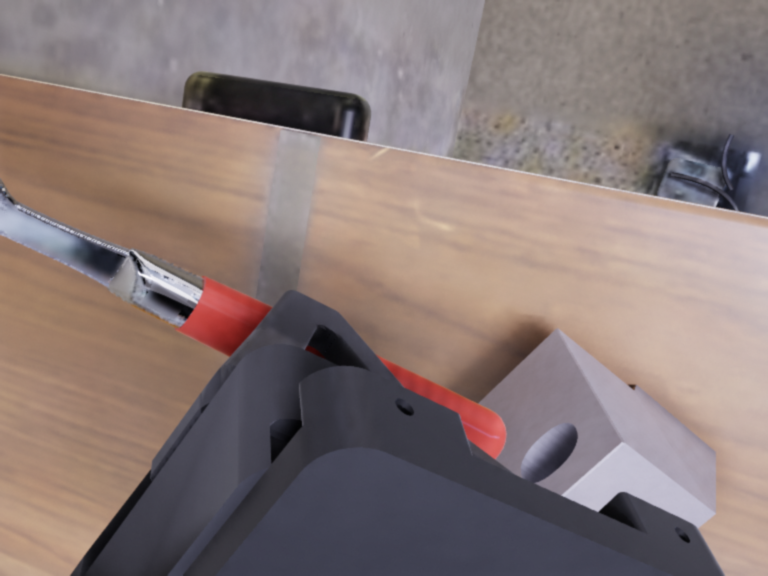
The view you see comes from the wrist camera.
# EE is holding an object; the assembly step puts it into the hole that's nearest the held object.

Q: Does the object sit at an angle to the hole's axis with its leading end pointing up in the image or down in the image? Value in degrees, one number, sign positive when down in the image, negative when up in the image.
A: -8
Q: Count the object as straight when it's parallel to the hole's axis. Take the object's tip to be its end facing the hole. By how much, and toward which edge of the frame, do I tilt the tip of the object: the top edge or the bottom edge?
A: 8° toward the bottom edge
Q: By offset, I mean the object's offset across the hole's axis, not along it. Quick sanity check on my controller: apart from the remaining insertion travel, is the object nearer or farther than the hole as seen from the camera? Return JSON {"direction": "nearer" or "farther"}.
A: {"direction": "nearer"}
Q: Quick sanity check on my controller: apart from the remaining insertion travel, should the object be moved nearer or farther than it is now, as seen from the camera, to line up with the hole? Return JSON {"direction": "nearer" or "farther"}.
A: {"direction": "farther"}
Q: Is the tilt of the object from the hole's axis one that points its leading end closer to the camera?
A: No
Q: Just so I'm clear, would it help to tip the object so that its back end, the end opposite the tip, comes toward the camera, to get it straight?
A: No
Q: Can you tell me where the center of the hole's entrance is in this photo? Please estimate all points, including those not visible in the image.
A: (548, 452)
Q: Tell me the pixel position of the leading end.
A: (493, 449)
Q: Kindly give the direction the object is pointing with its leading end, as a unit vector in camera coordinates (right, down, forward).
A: [0.79, 0.44, 0.42]
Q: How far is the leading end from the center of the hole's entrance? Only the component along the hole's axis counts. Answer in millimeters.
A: 17.4 mm
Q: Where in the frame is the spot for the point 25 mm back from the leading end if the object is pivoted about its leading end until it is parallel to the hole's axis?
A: (422, 398)
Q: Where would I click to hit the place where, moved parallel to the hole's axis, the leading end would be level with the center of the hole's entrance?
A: (540, 482)
